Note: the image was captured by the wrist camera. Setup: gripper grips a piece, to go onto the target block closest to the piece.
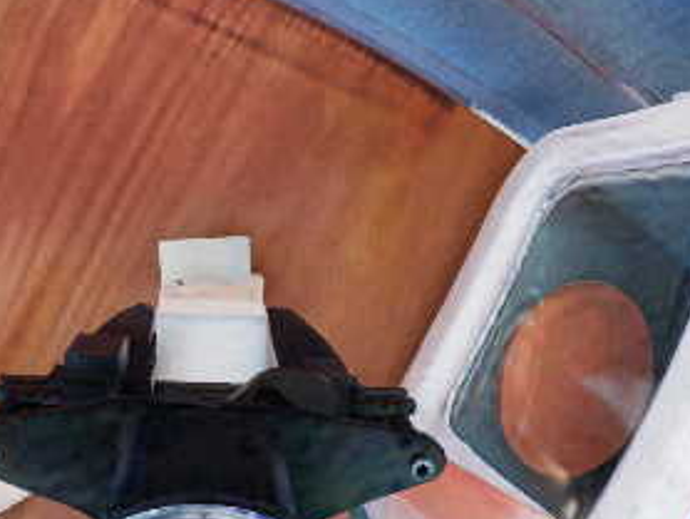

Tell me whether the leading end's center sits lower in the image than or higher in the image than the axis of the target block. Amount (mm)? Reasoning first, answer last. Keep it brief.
Leading end at (210, 347), target block at (209, 332)
Gap along the axis ≈ 11.0 mm
Pushed straight on, it lands at (209, 340)
Its miss has a component of 8.4 px down in the image
Scale that way ≈ 3.09 px/mm
Offset = 8.4 / 3.09 = 2.7 mm
So: 2.7 mm lower

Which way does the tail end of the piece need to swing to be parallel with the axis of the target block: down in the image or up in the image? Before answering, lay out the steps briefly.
Leading end at (210, 347)
10 mm back along its center line: (209, 358)
If it were straight, that would be at (210, 353)
The difference has a component of 5.2 px down in the image
At about 3.44 px/mm, that's 5.2 / 3.44 = 1.5 mm
Its tail end leans asin(1.5 / 10) = 9° that way, so its leading end points up in the image
So: Up

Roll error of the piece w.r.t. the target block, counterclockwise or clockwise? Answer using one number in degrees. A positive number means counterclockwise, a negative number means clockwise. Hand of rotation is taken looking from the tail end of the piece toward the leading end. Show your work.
Across its leading end, its midline runs from (159, 345) to (260, 348)
Matched to the target block, that would run from (159, 349) to (260, 344)
So it's rolled about 6° clockwise
So: -6

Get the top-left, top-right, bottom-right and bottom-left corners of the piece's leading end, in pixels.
(159, 298), (263, 301), (257, 393), (159, 389)
